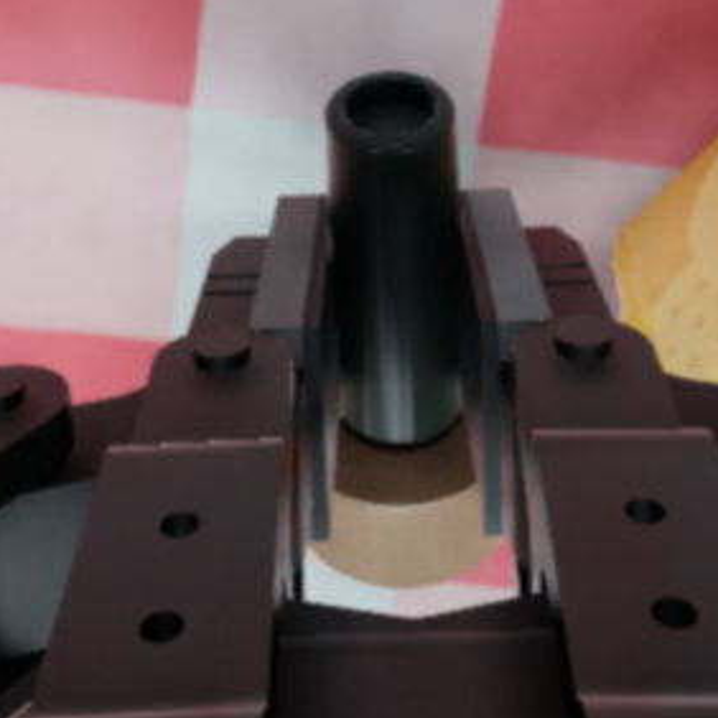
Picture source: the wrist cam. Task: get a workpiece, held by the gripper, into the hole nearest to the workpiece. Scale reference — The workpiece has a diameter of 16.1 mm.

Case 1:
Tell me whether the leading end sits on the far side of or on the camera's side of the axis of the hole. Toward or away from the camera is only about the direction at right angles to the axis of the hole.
Camera's side

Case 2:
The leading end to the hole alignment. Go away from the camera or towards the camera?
Away

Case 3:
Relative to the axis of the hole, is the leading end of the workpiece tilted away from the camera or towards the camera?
Towards

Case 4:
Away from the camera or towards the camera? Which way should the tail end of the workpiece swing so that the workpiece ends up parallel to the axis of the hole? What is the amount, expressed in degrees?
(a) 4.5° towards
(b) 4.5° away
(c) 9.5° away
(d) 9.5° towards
a
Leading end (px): (400, 390)
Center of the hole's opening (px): (398, 390)
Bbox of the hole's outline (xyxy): [329, 334, 468, 452]
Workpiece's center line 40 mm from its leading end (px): (390, 133)
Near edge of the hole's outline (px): (401, 452)
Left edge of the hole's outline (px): (329, 393)
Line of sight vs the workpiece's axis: 40.7°
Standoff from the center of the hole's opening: 6 mm
